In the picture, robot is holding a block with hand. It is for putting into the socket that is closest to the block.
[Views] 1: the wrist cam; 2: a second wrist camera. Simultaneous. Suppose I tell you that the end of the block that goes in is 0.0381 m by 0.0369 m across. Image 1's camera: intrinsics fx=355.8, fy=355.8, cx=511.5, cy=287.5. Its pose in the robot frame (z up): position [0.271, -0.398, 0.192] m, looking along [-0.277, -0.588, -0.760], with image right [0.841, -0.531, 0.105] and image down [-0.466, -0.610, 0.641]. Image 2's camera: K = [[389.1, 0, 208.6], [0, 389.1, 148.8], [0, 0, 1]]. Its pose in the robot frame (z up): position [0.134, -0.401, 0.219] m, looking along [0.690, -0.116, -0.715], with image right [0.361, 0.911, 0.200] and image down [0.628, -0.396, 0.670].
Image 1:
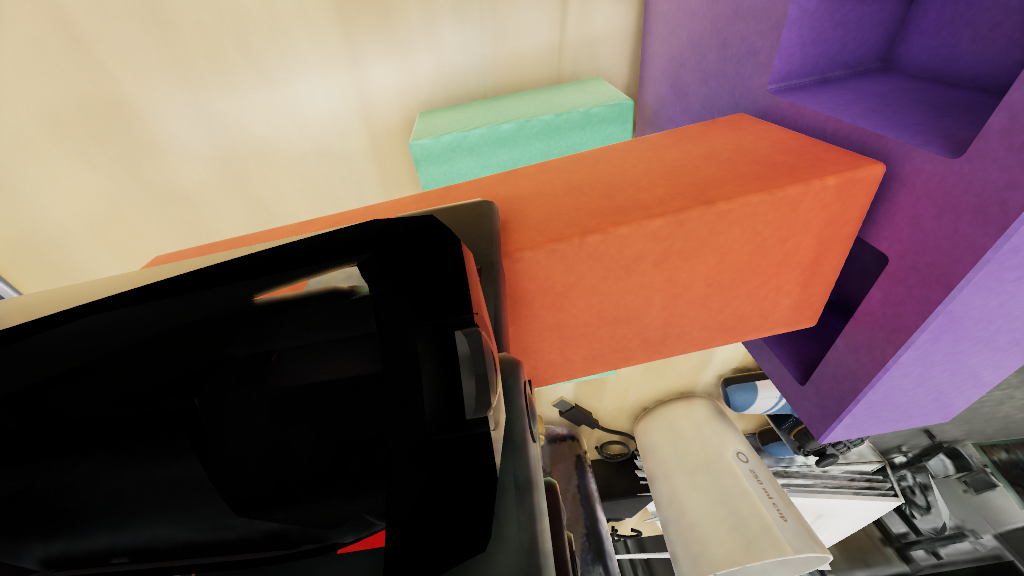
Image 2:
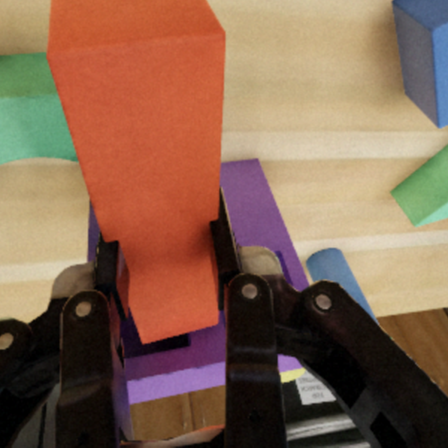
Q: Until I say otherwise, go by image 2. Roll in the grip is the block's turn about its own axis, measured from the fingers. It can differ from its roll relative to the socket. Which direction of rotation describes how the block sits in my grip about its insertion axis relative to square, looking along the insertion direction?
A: Counterclockwise
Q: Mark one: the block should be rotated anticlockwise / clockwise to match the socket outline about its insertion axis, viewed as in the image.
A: clockwise
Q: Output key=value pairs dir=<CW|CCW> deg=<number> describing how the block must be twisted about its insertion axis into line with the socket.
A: dir=CW deg=3
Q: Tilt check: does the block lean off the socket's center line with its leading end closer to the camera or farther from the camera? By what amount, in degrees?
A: 1 degree farther
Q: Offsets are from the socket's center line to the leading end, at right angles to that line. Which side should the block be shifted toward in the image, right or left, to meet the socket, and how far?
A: Left, 15 mm
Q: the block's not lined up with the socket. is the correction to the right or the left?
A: to the left
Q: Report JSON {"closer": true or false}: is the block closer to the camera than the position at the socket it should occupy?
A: {"closer": false}
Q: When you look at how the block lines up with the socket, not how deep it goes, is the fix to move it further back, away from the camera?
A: No
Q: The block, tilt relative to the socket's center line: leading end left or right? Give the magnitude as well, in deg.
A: 2 degrees right
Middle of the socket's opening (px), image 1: (773, 272)
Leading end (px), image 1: (778, 214)
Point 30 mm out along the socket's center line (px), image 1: (653, 295)
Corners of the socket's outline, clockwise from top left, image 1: (745, 162), (893, 257), (802, 388), (712, 280)
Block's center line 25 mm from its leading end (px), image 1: (670, 239)
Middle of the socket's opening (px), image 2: (145, 310)
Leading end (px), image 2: (174, 296)
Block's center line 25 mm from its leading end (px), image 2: (170, 272)
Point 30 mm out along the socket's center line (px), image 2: (139, 278)
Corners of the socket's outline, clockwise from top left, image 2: (103, 278), (180, 266), (192, 346), (102, 363)
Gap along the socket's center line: 1 mm
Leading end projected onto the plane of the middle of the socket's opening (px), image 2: (174, 297)
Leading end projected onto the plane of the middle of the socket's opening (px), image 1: (783, 213)
